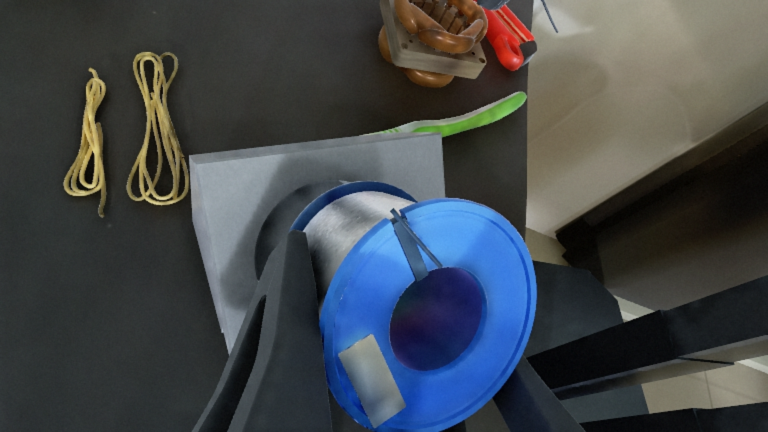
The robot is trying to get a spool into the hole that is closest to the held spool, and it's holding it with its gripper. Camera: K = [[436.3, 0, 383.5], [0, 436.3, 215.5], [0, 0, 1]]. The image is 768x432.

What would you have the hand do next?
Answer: Move the spool 1.4 mm left and 3.0 mm down in the image. Then slide it straight in.

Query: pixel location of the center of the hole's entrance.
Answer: (330,254)

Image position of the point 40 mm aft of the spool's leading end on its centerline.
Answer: (437,319)

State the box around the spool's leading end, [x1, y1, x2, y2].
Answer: [278, 180, 434, 342]

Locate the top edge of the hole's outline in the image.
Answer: (329,179)

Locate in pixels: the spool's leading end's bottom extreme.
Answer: (363,341)

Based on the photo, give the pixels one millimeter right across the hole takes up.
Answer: 2.9

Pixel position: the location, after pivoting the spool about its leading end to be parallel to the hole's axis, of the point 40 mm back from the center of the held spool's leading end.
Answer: (439,317)

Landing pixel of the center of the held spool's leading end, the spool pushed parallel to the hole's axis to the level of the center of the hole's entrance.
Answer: (334,244)

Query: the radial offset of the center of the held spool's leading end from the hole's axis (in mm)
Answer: 3.4 mm
